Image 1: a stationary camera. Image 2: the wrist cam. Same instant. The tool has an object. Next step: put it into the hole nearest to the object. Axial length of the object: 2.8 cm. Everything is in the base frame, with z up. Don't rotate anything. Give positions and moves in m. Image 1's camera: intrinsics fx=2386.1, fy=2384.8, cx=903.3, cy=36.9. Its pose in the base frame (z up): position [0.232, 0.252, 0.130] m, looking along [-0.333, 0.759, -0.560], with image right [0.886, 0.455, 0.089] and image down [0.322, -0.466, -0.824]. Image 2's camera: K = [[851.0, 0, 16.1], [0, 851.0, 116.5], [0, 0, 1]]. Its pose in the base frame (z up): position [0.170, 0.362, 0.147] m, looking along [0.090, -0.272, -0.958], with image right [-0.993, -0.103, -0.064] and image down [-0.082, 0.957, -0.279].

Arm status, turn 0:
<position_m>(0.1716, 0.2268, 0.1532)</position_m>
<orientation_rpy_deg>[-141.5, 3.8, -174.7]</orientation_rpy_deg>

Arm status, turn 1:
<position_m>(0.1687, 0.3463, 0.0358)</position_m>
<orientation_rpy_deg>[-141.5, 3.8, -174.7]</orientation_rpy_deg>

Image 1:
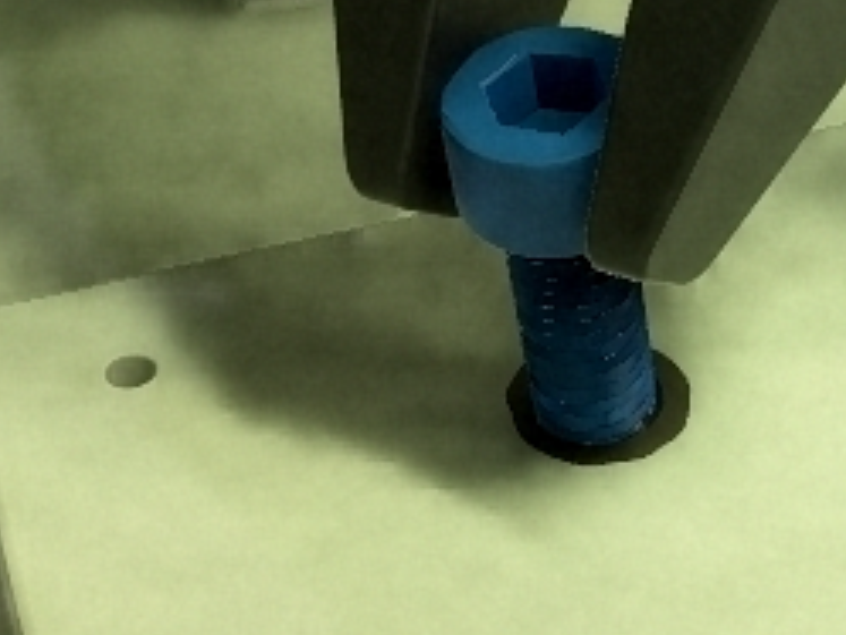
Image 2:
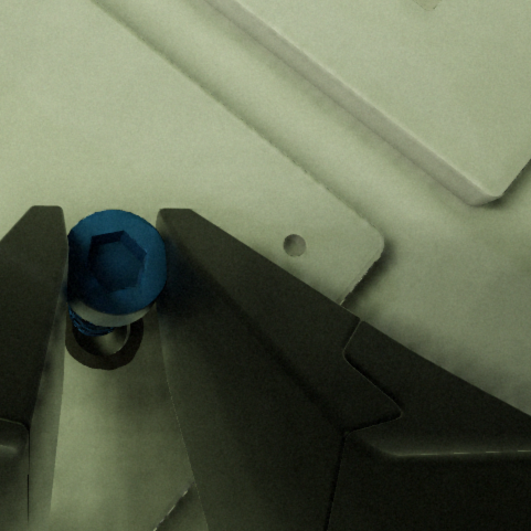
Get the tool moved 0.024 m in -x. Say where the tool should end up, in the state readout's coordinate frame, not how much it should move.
(0.1447, 0.3463, 0.0358)

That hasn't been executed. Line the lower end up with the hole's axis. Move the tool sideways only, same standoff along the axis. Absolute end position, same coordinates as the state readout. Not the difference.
(0.1676, 0.3486, 0.0358)
